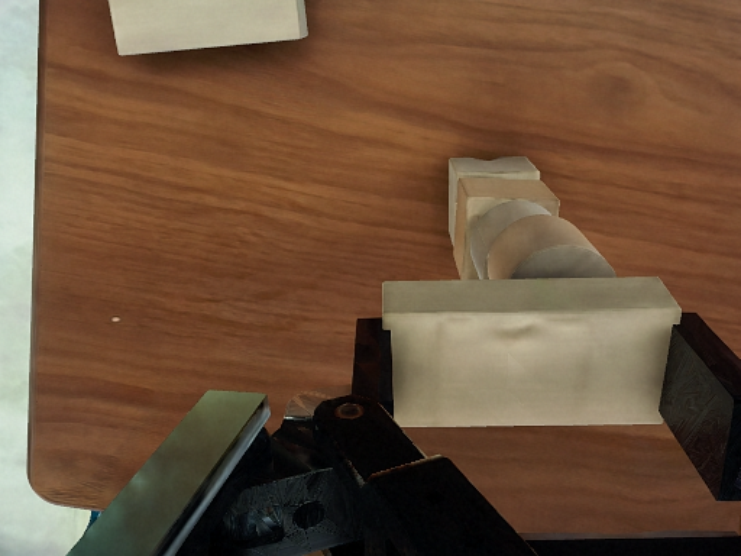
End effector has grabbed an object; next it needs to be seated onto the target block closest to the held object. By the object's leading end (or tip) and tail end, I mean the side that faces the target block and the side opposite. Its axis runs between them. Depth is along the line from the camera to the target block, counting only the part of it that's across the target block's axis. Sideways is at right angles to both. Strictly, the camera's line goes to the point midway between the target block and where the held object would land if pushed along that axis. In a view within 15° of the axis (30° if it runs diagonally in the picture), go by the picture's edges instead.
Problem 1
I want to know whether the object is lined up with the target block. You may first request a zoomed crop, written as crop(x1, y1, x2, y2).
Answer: crop(290, 116, 730, 556)
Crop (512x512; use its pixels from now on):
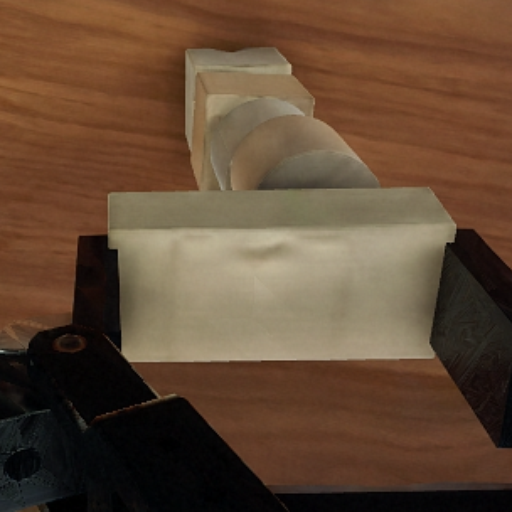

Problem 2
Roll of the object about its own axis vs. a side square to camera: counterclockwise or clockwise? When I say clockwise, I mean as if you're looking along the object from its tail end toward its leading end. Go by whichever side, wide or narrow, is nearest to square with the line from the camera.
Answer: Clockwise

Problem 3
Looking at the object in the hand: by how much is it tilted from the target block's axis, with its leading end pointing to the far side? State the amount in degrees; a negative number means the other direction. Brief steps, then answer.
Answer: If it were straight, the object would be seen about 25° from end-on
It's seen about 31° from end-on
Its tail end leans 31 - 25 = 6° to the far side, so its leading end points to the near side
So: -6

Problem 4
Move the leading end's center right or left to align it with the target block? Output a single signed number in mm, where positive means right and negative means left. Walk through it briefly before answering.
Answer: Leading end at [264, 254], target block at [316, 217]
Gap along the axis ≈ 14.1 mm
Pushed straight on, it lands at [252, 227]
Its miss has a component of 61.7 px left
Scale that way ≈ 4.87 px/mm
Offset = 61.7 / 4.87 = 12.7 mm
So: 12.7

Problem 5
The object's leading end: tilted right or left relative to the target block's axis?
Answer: Right

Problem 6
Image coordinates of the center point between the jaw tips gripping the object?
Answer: [267, 269]

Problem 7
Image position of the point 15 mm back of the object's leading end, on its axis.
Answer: [276, 296]

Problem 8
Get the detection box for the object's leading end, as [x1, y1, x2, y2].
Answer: [107, 185, 430, 317]

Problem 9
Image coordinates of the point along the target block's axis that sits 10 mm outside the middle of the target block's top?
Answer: [328, 235]

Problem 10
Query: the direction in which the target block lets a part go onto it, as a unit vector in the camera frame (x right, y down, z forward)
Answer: [0.01, -0.33, 0.95]

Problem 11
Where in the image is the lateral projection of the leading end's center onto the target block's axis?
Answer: [333, 243]
